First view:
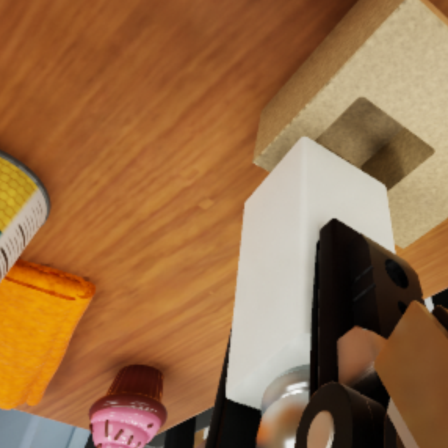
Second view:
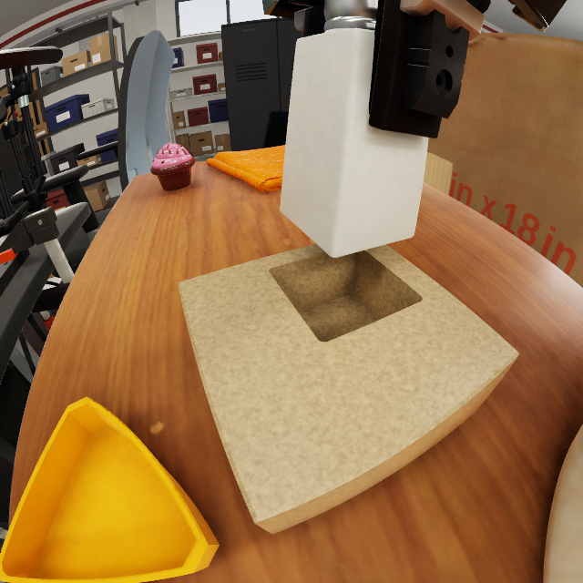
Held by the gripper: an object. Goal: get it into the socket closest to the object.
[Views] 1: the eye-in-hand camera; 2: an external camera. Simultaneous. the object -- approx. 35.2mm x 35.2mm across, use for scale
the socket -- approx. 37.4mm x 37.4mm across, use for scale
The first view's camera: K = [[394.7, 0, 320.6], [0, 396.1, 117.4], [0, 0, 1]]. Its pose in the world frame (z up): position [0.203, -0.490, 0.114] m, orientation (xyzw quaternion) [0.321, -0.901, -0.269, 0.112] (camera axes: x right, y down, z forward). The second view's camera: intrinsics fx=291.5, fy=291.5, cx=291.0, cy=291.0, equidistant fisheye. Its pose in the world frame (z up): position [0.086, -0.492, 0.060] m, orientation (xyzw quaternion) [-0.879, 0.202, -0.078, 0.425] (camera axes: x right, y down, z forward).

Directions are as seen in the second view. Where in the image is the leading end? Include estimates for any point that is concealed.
[345, 223]

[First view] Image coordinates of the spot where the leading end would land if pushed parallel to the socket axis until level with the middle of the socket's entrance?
[314, 170]

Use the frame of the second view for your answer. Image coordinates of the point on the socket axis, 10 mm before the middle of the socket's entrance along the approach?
[345, 256]

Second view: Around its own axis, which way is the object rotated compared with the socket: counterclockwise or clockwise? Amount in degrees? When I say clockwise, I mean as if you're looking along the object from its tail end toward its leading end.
2° counterclockwise

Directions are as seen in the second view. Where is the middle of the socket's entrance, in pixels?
[343, 283]

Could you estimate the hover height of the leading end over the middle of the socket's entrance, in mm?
12.1

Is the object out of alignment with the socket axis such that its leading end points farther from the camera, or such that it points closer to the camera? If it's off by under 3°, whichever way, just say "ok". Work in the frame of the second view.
ok

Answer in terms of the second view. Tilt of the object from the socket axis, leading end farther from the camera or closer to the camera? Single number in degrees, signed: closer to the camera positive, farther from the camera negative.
-1

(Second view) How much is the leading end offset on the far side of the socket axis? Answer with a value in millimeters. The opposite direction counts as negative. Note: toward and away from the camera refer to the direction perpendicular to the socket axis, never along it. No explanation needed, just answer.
+18.7

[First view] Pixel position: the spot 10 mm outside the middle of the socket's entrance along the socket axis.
[367, 176]

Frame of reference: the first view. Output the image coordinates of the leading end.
[314, 194]

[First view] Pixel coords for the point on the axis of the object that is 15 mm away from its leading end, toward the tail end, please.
[315, 226]

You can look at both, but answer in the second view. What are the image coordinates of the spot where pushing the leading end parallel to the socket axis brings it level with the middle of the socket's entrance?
[343, 252]

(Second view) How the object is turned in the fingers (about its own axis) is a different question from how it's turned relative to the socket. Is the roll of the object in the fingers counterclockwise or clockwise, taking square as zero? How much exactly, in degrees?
1° counterclockwise

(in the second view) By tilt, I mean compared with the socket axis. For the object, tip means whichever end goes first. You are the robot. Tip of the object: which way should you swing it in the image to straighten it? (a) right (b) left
a

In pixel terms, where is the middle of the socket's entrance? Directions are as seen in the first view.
[363, 157]

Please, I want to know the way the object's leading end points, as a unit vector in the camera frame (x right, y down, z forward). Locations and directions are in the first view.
[-0.03, -0.50, 0.87]

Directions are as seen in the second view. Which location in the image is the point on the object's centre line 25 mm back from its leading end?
[354, 153]
